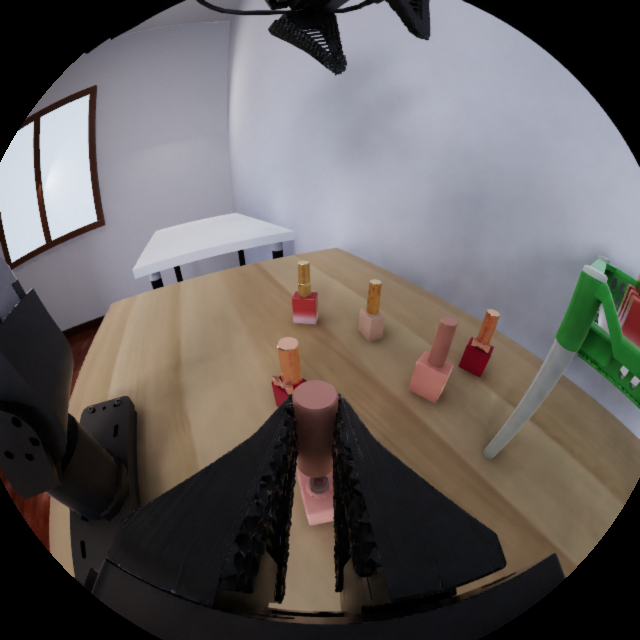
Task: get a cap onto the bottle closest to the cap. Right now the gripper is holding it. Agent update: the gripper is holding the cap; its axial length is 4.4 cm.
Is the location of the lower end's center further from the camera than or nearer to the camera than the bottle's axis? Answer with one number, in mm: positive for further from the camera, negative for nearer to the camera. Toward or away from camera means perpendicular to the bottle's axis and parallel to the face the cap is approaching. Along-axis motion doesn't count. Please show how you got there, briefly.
Lower end at (315,461), bottle at (318,481)
Gap along the axis ≈ 27.6 mm
Pushed straight on, it lands at (317,481)
Its miss has a component of 0.5 px nearer to the camera
Scale that way ≈ 1.62 px/mm
Offset = 0.5 / 1.62 = 0.3 mm
So: -0.3

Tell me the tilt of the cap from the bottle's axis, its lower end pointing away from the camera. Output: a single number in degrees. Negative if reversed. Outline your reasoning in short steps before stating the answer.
If it were straight, the cap would be seen about 25° from end-on
It's seen about 31° from end-on
Its top leans 31 - 25 = 6° further from the camera, so its lower end points nearer to the camera
So: -6

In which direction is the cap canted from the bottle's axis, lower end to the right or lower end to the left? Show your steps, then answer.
Lower end at (315,461)
30 mm back along its center line: (315,420)
If it were straight, that would be at (313,427)
The difference has a component of 2.3 px to the right
At about 2.76 px/mm, that's 2.3 / 2.76 = 0.8 mm
Its top leans asin(0.8 / 30) = 2° that way, so its lower end points to the left
So: Left
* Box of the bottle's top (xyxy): [309, 472, 328, 489]
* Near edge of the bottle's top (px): (319,489)
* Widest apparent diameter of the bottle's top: 19 px
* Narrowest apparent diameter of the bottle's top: 16 px
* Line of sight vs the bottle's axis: 20°
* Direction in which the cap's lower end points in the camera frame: [-0.01, 0.90, 0.44]
